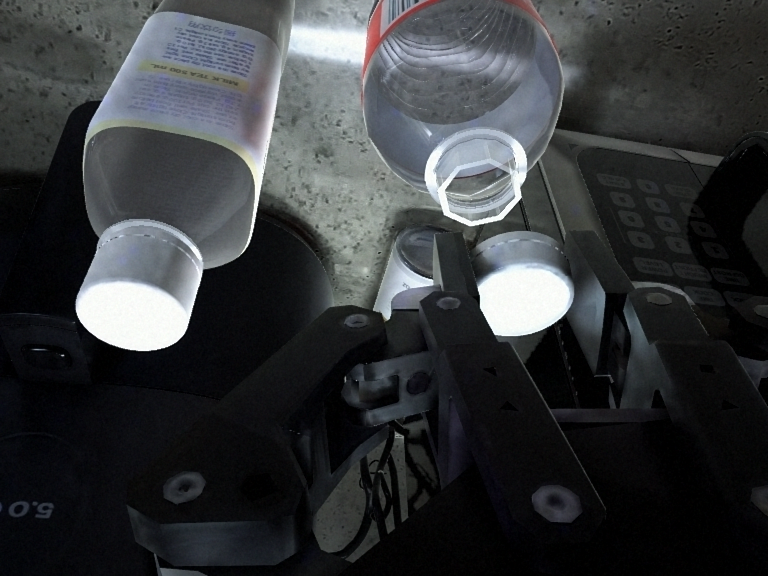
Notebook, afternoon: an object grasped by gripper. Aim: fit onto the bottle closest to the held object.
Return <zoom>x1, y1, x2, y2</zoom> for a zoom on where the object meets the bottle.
<zoom>370, 110, 610, 350</zoom>
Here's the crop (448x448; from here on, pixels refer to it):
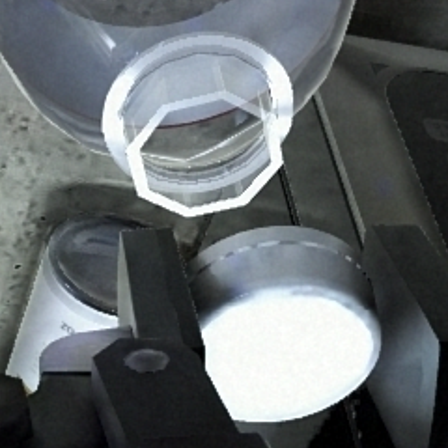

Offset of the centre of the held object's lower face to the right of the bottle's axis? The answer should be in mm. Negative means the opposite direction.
3.8

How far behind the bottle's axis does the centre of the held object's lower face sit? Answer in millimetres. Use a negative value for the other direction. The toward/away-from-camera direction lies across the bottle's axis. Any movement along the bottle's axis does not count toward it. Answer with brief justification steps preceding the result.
Leading end at (266, 300), bottle at (206, 157)
Gap along the axis ≈ 20.4 mm
Pushed straight on, it lands at (244, 206)
Its miss has a component of 57.5 px away from the viewer
Scale that way ≈ 5.16 px/mm
Offset = 57.5 / 5.16 = 11.1 mm
Answer: 11.1

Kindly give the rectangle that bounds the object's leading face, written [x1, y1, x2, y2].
[166, 224, 369, 368]

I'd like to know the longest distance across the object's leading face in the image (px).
206 px

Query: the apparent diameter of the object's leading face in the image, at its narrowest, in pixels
139 px

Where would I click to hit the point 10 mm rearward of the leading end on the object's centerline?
(278, 352)

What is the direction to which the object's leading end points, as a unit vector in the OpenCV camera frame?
[-0.01, -0.72, 0.70]
